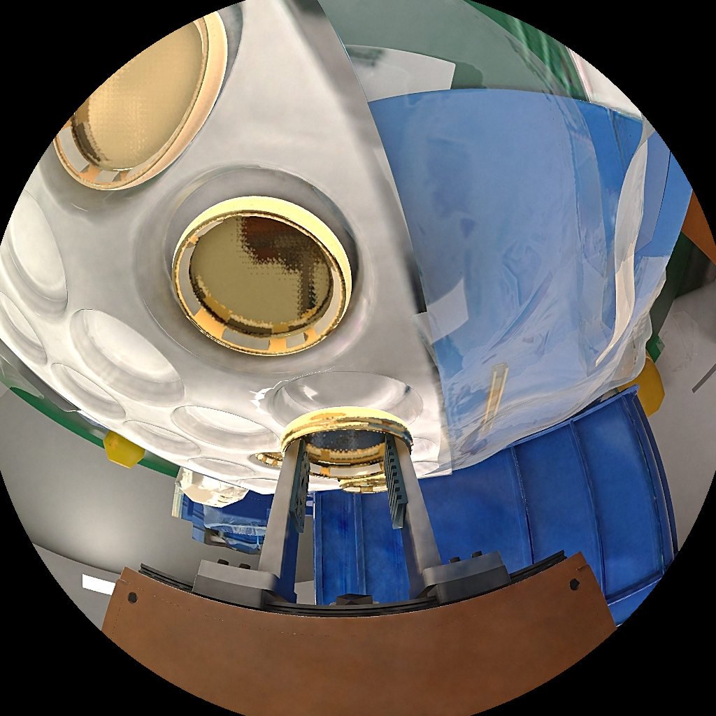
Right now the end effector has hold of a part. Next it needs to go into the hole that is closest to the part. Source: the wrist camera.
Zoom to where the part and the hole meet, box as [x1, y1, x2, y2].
[260, 250, 530, 520]
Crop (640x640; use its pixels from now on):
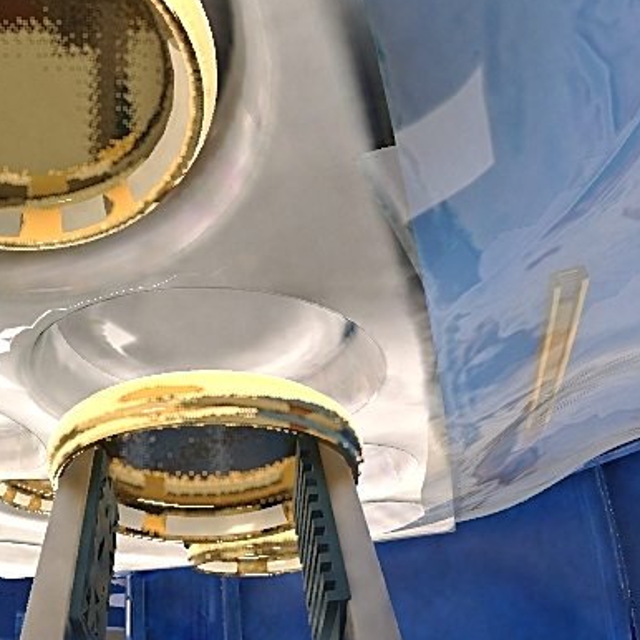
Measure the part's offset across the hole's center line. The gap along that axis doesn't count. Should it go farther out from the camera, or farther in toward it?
Farther out from the camera, 4.0 mm.
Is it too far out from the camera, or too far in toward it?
Too far in toward the camera, 4.0 mm.
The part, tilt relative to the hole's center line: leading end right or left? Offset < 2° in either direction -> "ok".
ok
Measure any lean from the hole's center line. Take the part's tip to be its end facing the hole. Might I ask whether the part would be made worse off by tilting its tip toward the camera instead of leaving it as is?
No
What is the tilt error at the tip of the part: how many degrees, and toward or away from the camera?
8° away from the camera
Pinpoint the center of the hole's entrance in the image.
(206, 392)
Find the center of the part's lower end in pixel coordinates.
(205, 451)
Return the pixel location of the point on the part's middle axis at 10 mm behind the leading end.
(206, 492)
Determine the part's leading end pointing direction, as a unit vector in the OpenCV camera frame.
[-0.05, -0.70, 0.71]
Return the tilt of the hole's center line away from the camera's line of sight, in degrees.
65
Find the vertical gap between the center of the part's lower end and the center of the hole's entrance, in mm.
16.2
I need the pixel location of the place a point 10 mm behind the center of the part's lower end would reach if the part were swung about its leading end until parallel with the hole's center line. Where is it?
(206, 494)
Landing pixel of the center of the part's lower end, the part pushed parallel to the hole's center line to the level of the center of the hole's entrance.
(203, 384)
